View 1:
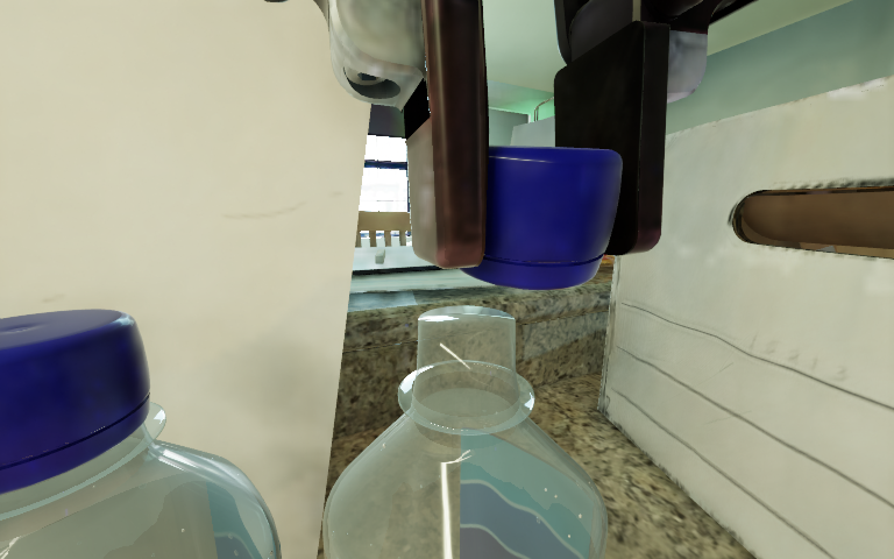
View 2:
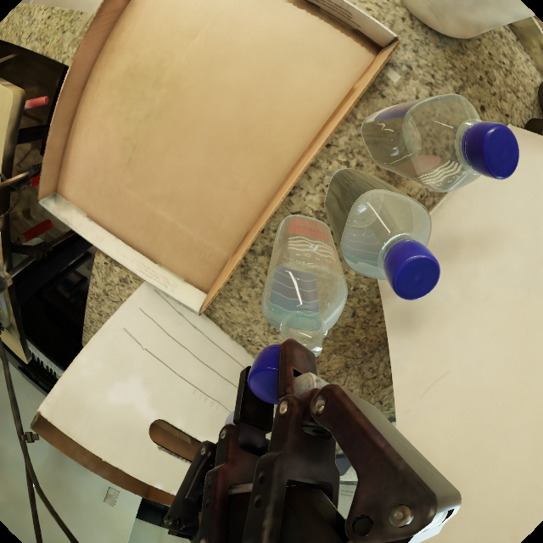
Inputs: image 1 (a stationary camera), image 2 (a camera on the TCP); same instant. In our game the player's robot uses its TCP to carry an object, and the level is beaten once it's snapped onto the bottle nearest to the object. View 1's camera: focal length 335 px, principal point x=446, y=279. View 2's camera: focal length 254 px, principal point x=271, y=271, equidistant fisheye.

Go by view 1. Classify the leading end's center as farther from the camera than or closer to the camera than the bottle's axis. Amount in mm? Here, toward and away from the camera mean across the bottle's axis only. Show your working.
View 1: leading end at x=520, y=262, bottle at x=466, y=317
View 2: leading end at x=281, y=362, bottle at x=303, y=349
Let g be the gap along the axis, d the offset away from view 1's camera, and s the offset to the right in view 1
s ≈ 11.4 mm
In view 1 it looks 11.3 mm out along the axis: 0.96 g + 0.3 d - 0.02 s = 11.3
In view 2 it looks 8.0 mm out along the axis: 0.74 g + 0.65 d + 0.2 s = 8.0
Solving: g = 14.4 mm, d = -7.6 mm
So: Closer, 7.6 mm
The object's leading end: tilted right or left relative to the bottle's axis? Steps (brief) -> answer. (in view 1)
Leading end at x=520, y=262
20 mm back along its center line: x=533, y=157
If it were straight, that would be at x=525, y=159
The difference has a component of 6.2 px right
At about 5.51 px/mm, that's 6.2 / 5.51 = 1.1 mm
Its rear end leans asin(1.1 / 20) = 3° that way, so its leading end points left
So: Left
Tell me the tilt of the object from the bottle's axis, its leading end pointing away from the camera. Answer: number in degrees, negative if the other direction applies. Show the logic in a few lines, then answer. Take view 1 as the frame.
If it were straight, the object would be seen about 82° from end-on
It's seen about 71° from end-on
Its rear end leans 82 - 71 = 11° closer to the camera, so its leading end points farther from the camera
So: 11
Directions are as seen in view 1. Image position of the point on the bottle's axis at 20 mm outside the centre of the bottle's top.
x=467, y=232
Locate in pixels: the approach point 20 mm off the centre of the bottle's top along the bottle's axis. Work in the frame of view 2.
x=303, y=374
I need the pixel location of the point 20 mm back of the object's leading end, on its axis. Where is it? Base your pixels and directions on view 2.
x=274, y=386
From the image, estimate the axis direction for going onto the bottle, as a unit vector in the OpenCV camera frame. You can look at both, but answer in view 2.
[0.09, -0.50, 0.86]
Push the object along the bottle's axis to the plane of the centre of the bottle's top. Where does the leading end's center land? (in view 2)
x=282, y=345
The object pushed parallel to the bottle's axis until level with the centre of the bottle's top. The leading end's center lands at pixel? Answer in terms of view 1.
x=518, y=330
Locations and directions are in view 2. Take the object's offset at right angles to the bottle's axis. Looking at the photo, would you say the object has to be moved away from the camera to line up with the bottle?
Yes
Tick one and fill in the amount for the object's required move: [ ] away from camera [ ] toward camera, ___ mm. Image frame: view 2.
Away from camera, 3.1 mm
